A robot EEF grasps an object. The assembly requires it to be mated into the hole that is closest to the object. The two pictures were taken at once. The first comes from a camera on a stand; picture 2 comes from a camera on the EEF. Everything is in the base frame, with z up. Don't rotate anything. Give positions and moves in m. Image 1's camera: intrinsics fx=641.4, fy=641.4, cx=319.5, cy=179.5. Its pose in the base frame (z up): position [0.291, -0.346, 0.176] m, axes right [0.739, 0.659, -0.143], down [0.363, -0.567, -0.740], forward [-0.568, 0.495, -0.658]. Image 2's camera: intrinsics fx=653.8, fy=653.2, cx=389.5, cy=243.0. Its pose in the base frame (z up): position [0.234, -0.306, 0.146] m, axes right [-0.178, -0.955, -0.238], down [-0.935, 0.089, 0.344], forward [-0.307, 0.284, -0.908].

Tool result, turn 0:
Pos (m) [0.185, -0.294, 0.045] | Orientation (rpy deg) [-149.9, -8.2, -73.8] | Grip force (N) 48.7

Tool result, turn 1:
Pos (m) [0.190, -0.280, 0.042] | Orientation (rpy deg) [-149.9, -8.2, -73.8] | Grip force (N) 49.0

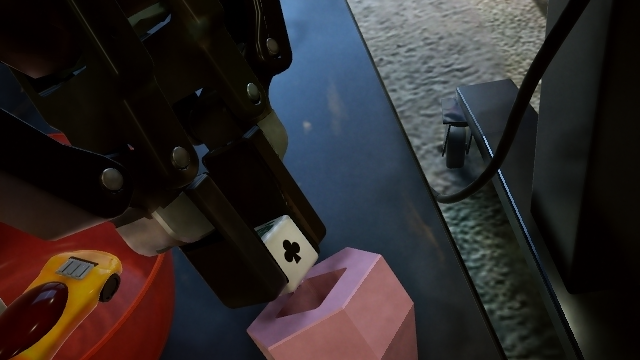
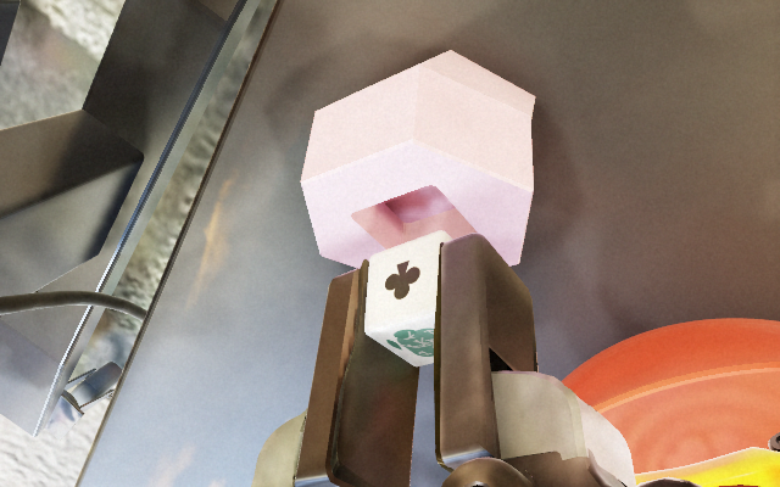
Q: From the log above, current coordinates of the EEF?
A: [0.190, -0.280, 0.042]
